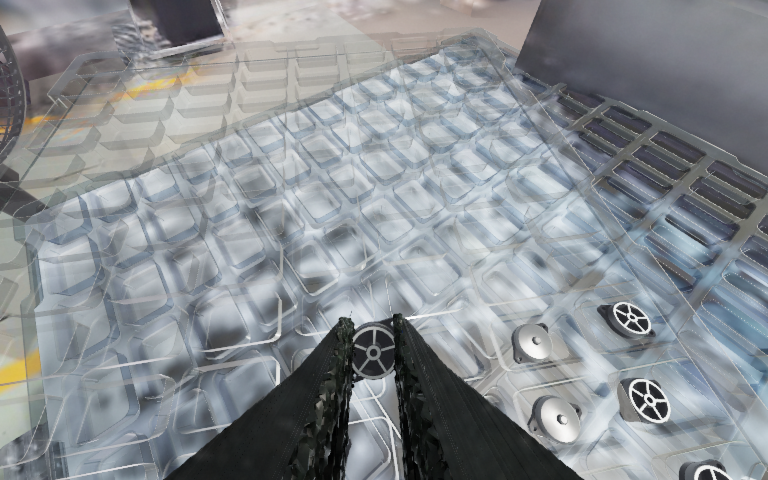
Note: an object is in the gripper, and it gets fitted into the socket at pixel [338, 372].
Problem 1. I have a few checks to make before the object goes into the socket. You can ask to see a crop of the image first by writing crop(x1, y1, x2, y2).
crop(250, 190, 520, 460)
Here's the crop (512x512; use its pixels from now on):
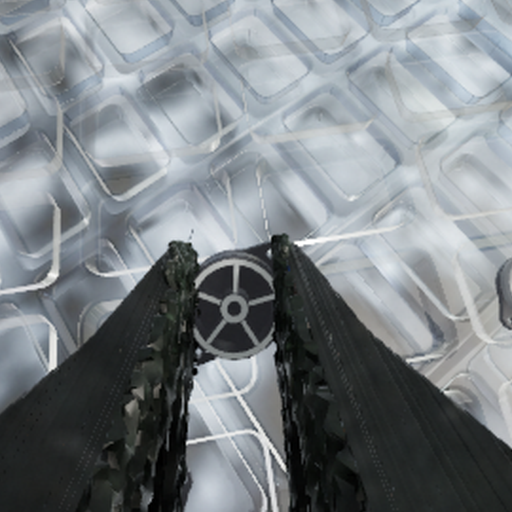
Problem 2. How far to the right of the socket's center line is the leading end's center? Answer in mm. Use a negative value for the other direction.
17.1
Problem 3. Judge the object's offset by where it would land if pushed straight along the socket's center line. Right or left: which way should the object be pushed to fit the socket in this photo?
It should be pushed to the left.
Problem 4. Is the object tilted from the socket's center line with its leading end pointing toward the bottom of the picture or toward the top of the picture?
up
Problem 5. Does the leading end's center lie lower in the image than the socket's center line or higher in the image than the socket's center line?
higher
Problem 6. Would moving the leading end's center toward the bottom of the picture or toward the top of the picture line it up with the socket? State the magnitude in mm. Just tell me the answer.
down, 5.5 mm
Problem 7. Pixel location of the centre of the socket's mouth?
(168, 346)
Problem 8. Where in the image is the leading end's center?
(235, 299)
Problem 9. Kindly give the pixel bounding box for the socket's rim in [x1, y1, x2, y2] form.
[80, 276, 261, 425]
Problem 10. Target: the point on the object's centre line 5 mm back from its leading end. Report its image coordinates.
(234, 306)
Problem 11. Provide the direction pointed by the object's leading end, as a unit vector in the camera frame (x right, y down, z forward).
[-0.02, 0.14, 0.99]
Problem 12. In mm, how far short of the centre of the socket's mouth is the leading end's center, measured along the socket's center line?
Can't tell exactly from nearly end-on: probably 26 to 41 mm. A side view would settle it.
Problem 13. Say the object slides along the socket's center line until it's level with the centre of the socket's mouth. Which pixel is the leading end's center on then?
(237, 321)
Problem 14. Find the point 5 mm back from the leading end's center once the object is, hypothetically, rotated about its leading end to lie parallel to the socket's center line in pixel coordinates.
(234, 294)
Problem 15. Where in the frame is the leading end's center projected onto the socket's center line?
(144, 330)
